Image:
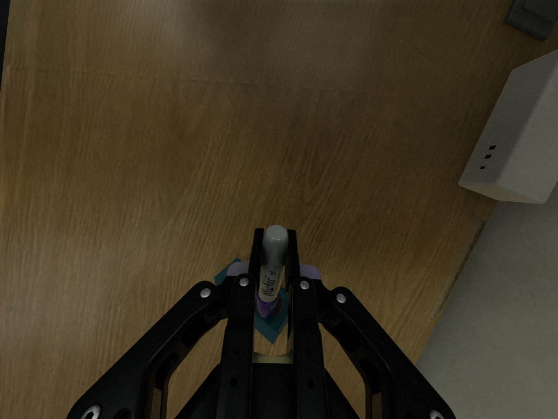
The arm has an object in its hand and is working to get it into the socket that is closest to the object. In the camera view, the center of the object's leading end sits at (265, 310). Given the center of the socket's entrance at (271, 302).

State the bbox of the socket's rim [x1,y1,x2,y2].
[260, 292, 282, 314]

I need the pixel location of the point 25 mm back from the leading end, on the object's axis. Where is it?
(266, 301)

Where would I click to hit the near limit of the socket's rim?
(269, 314)

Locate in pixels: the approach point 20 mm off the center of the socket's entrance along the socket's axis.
(273, 294)

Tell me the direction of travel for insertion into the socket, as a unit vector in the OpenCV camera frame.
[-0.11, 0.77, 0.63]

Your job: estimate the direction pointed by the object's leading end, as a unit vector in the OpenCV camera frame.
[-0.10, 0.75, 0.65]

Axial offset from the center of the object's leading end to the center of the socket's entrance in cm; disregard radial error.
Hard to tell from this far: about 0.00 to 2.40 cm. A closer look would help.

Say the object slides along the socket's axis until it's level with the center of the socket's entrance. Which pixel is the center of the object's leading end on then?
(265, 314)

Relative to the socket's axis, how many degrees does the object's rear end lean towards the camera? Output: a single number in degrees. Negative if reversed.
2

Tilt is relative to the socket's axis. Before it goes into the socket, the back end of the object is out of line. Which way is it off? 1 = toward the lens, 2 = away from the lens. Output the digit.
1

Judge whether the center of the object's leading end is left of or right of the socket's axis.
left

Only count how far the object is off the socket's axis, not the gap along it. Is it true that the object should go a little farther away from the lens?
Yes

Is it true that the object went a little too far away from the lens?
No
